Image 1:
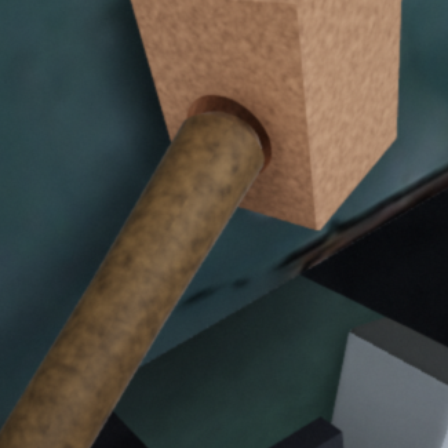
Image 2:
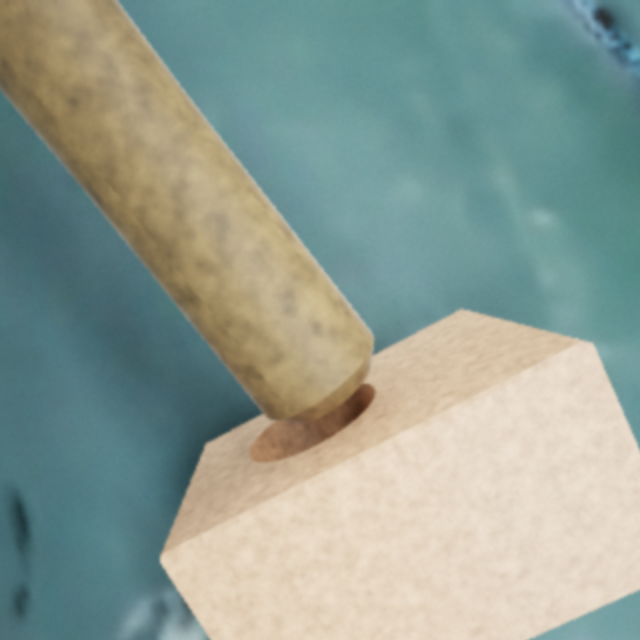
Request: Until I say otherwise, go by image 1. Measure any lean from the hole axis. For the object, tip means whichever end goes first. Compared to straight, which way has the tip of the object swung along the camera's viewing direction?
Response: Toward the camera

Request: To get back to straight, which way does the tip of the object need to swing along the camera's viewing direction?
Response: Away from the camera

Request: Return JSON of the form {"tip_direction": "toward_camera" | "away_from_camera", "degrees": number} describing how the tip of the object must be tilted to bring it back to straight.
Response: {"tip_direction": "away_from_camera", "degrees": 4}

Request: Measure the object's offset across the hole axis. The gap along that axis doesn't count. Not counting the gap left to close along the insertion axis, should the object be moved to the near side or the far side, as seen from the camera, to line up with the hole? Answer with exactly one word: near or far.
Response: far

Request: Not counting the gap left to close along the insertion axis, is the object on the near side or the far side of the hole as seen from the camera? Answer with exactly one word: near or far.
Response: near

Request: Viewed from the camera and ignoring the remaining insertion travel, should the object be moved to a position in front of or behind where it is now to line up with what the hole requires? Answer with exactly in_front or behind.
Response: behind

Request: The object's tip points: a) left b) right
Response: a
